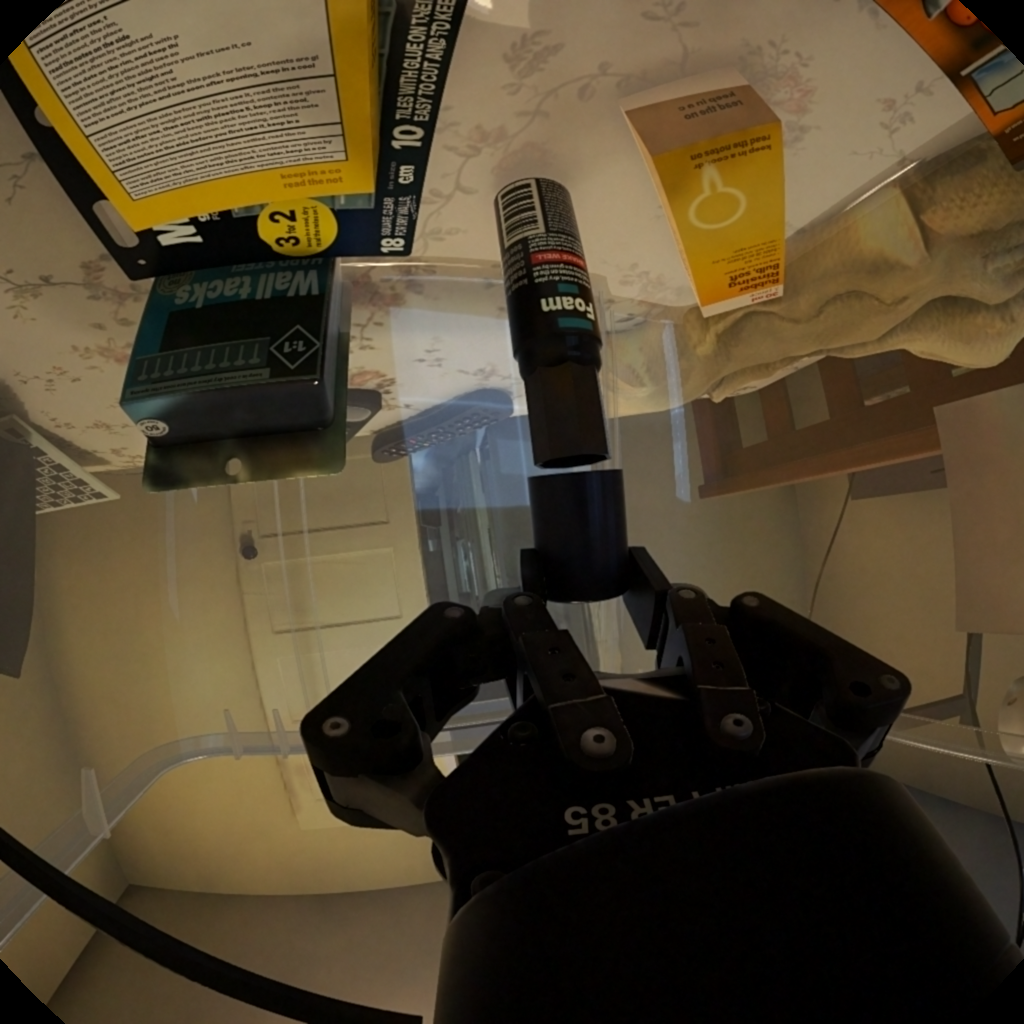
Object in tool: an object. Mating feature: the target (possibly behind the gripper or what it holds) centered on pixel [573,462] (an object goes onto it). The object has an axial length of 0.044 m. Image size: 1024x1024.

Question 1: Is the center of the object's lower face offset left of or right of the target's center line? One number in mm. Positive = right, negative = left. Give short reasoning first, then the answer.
Leading end at (574,473), target at (573,462)
Gap along the axis ≈ 4.2 mm
Pushed straight on, it lands at (573,461)
Its miss has a component of 0.1 px left
Scale that way ≈ 2.77 px/mm
Offset = 0.1 / 2.77 = 0.0 mm
Answer: 0.0

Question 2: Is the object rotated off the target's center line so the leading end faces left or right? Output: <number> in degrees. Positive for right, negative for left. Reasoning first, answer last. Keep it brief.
Leading end at (574,473)
30 mm back along its center line: (581,555)
If it were straight, that would be at (585,556)
The difference has a component of 3.4 px left
At about 2.78 px/mm, that's 3.4 / 2.78 = 1.2 mm
Its tail end leans asin(1.2 / 30) = 2° that way, so its leading end points right
Answer: 2

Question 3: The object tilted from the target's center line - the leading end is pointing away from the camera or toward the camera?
Toward

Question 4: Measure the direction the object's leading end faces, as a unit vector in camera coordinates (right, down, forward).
[-0.09, -1.00, -0.05]

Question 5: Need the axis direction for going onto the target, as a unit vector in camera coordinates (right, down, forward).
[-0.11, -0.99, 0.07]

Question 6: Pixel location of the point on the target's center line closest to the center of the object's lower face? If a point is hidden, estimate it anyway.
(575,473)

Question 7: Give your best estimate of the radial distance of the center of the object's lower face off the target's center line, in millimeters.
0.9 mm

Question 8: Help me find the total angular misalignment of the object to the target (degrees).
7 degrees
